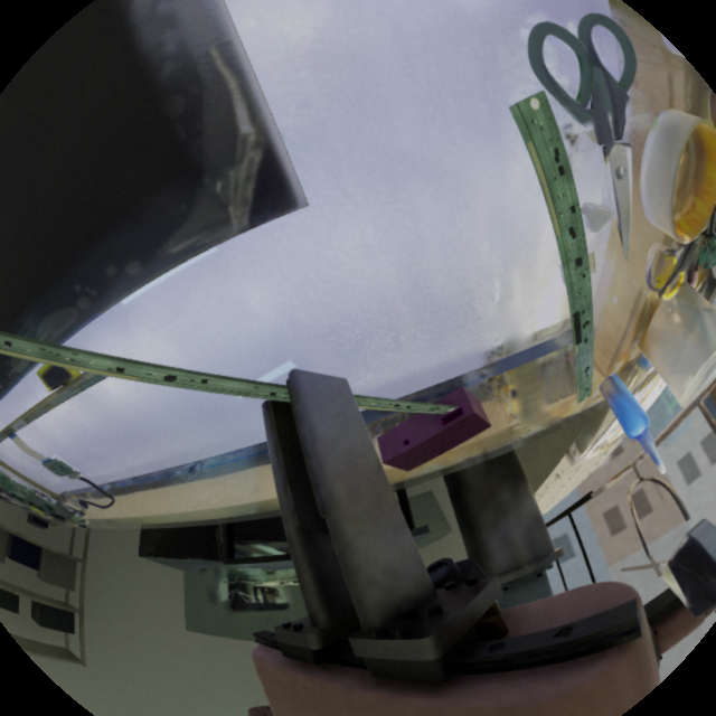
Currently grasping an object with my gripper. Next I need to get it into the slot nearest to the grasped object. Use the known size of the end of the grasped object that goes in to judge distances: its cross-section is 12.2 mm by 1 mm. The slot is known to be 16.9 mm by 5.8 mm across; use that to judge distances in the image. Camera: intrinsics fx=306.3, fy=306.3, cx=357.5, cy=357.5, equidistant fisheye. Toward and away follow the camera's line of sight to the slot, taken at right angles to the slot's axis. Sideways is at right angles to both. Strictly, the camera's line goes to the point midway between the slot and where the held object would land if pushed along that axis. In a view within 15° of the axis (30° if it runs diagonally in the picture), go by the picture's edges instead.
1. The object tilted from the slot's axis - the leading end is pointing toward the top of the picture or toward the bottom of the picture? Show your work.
Leading end at (451, 410)
50 mm back along its center line: (408, 406)
If it were straight, that would be at (412, 381)
The difference has a component of 22.3 px toward the bottom of the picture
At about 1.82 px/mm, that's 22.3 / 1.82 = 12.3 mm
Its back end leans asin(12.3 / 50) = 14° that way, so its leading end points toward the top of the picture
Final answer: up
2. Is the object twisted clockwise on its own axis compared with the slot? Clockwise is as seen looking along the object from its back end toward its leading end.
yes
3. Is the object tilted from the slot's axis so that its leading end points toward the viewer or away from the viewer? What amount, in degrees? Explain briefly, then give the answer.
Leading end at (451, 410)
50 mm back along its center line: (408, 406)
If it were straight, that would be at (412, 381)
The difference has a component of 9.2 px toward the viewer
At about 1.37 px/mm, that's 9.2 / 1.37 = 6.7 mm
Its back end leans asin(6.7 / 50) = 8° that way, so its leading end points away from the viewer
Final answer: away, 8°
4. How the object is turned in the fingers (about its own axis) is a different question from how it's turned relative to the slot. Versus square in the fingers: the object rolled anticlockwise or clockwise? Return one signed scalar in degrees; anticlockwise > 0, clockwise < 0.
-10
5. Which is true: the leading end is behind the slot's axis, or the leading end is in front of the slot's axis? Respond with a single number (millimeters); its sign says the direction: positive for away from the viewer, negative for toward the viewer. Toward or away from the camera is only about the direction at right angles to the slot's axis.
1.7
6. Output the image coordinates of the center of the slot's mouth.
(451, 416)
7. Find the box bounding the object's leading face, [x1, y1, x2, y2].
[443, 406, 459, 414]
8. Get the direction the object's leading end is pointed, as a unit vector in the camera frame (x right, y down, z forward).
[0.71, 0.17, 0.68]
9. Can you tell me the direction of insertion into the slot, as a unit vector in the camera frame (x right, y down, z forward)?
[0.66, 0.44, 0.61]
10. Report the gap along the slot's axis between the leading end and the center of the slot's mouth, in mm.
2.5 mm
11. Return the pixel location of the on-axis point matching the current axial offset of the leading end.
(450, 415)
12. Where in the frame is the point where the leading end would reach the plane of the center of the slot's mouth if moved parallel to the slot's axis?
(453, 411)
